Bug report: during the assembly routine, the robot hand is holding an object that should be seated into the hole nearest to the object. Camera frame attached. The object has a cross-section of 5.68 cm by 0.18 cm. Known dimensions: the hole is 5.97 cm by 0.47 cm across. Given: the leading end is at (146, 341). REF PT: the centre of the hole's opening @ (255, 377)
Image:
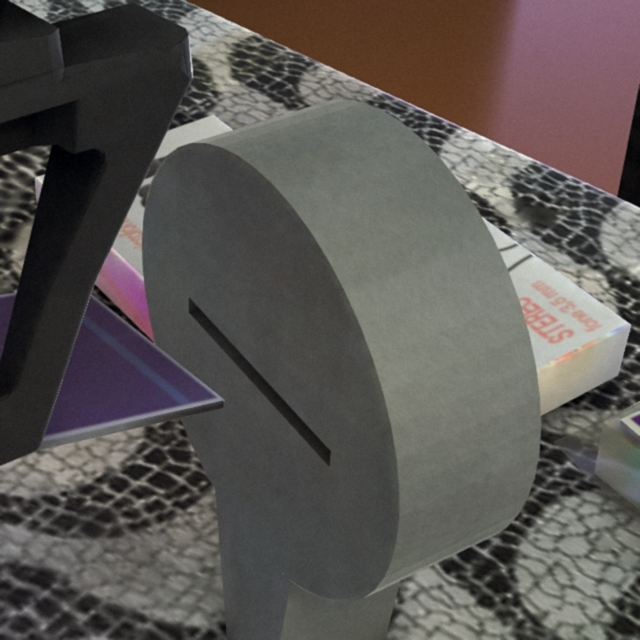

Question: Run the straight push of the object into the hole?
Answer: No. Tilt the object's tail end 8° toward the bottom of the picture and 9° to the far side, pivoting on its leading end. Roll it 10° clockwise, as seen from its tail end. Move the object 15 mm toward the bottom of the picture and 29 mm to the far side. Then guide it straight in.
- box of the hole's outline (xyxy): [188, 296, 330, 467]
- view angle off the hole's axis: 66°
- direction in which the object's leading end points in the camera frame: [0.80, -0.16, 0.57]

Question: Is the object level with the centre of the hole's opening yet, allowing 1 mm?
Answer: no
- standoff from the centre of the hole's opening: 32 mm
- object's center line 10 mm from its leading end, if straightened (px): (100, 358)
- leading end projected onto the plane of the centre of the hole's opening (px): (285, 290)
